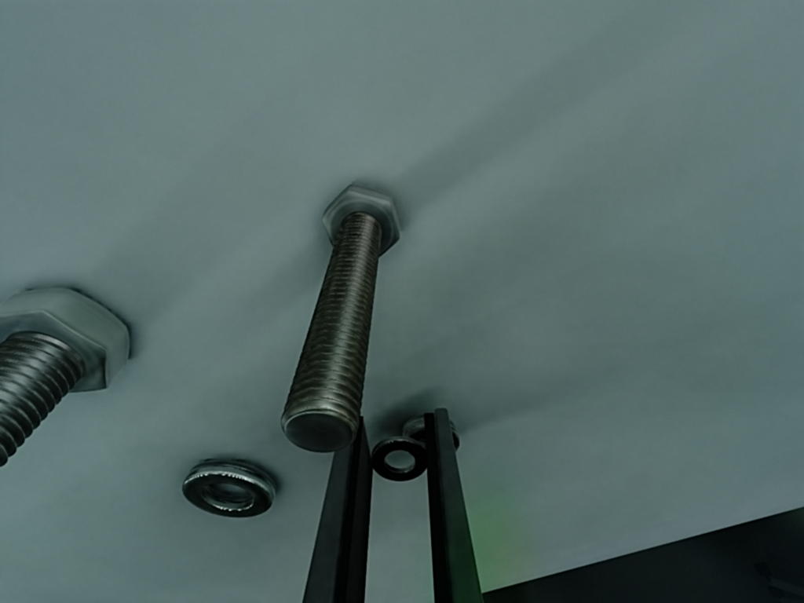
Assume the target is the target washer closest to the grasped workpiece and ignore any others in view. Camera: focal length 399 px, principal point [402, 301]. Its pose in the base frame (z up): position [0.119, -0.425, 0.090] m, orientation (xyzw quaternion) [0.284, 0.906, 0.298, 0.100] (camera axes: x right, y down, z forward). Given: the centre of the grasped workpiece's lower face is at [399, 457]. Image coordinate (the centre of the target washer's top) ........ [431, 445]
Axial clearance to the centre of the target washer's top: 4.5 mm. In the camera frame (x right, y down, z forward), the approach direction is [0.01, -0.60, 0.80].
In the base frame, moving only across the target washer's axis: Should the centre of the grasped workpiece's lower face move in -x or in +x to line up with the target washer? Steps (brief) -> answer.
Move right ≈ 11.2 mm, along [-0.84, 0.55, 0.00]
Move away from the camera ≈ 0.1 mm, along [0.55, 0.84, 0.00]
x: 11.2 × -0.84 + 0.1 × 0.55 = -9.4 mm
So: -x
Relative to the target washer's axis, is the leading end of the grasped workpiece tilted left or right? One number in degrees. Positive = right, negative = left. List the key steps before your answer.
Leading end at [399, 457]
10 mm back along its center line: [399, 481]
If it were straight, that would be at [399, 485]
The difference has a component of 0.3 px right
At about 3.1 px/mm, that's 0.3 / 3.1 = 0.1 mm
Its back end leans asin(0.1 / 10) = 1° that way, so its leading end points left
So: -1
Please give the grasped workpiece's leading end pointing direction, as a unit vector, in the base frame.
[0.11, 0.15, -0.98]
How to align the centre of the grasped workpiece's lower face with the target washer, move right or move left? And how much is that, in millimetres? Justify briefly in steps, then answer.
Leading end at [399, 457], target washer at [431, 445]
Gap along the axis ≈ 4.5 mm
Pushed straight on, it lands at [400, 445]
Its miss has a component of 31.8 px left
Scale that way ≈ 2.84 px/mm
Offset = 31.8 / 2.84 = 11.2 mm
So: right, 11.2 mm
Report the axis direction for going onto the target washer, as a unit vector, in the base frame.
[0.00, 0.00, -1.00]
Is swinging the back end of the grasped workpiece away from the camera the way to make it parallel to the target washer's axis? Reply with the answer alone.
yes
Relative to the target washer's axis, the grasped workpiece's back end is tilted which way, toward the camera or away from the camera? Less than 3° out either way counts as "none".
toward
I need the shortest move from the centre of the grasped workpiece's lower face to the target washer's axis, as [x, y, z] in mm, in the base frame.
[-9.3, 6.2, 0.0]
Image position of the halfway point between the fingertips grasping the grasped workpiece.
[397, 440]
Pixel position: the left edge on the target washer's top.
[403, 445]
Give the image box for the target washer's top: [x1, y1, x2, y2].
[403, 428, 459, 461]
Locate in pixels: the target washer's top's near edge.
[432, 428]
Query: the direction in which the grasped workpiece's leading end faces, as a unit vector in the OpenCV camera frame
[0.01, -0.44, 0.90]
